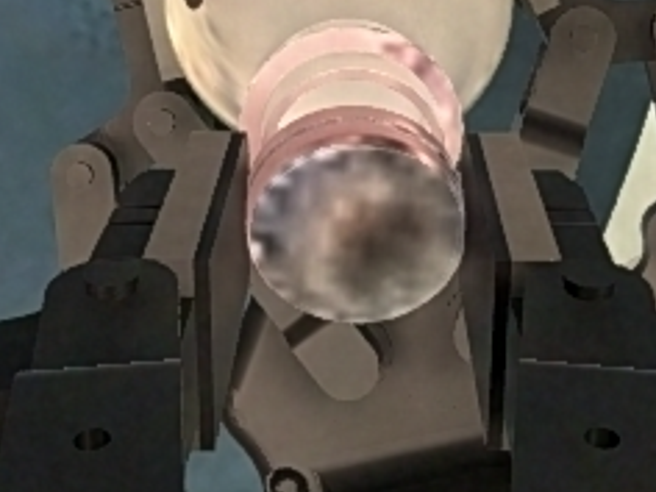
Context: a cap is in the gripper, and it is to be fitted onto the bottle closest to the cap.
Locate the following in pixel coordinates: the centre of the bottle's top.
[353, 155]

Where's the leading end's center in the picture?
[354, 200]

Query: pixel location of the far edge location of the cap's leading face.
[350, 290]

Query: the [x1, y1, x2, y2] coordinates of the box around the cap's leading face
[245, 104, 462, 290]

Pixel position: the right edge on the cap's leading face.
[462, 203]

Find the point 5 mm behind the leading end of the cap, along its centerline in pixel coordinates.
[353, 221]

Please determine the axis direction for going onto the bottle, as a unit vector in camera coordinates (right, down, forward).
[-0.02, -0.33, 0.94]

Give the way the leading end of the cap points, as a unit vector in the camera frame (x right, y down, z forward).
[-0.03, -0.41, 0.91]

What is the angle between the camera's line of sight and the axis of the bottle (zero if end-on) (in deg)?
25 degrees

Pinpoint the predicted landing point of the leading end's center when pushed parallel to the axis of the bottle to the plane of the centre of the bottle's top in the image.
[354, 181]

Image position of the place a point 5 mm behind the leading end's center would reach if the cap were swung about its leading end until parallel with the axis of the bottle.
[353, 218]

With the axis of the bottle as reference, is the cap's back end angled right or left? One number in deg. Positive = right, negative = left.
0

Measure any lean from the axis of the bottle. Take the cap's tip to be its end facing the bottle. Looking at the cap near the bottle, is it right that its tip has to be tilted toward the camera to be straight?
No

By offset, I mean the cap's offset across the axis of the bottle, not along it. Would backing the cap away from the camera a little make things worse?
Yes

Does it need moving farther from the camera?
No.
